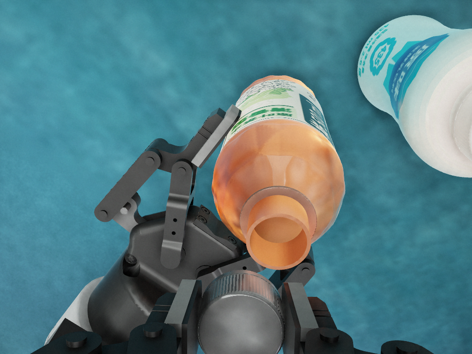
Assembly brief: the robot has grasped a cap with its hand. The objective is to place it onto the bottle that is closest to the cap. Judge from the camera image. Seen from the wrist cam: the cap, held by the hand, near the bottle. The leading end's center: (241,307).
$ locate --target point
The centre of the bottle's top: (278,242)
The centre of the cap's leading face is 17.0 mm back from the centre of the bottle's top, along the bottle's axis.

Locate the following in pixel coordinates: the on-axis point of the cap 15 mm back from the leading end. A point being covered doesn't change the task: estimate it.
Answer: (240,329)

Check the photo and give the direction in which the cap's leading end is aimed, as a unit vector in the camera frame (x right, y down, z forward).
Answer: [0.02, -0.21, 0.98]

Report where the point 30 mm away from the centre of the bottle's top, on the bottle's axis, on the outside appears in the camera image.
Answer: (279,290)

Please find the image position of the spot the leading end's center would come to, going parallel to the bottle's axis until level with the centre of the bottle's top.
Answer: (244,280)

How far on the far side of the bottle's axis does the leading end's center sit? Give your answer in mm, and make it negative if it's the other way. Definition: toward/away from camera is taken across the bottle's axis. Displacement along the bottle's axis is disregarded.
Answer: 18.4

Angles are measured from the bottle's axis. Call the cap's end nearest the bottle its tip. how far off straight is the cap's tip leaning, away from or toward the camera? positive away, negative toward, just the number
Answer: +10.5°

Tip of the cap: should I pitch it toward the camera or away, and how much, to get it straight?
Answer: Toward, 10.5°
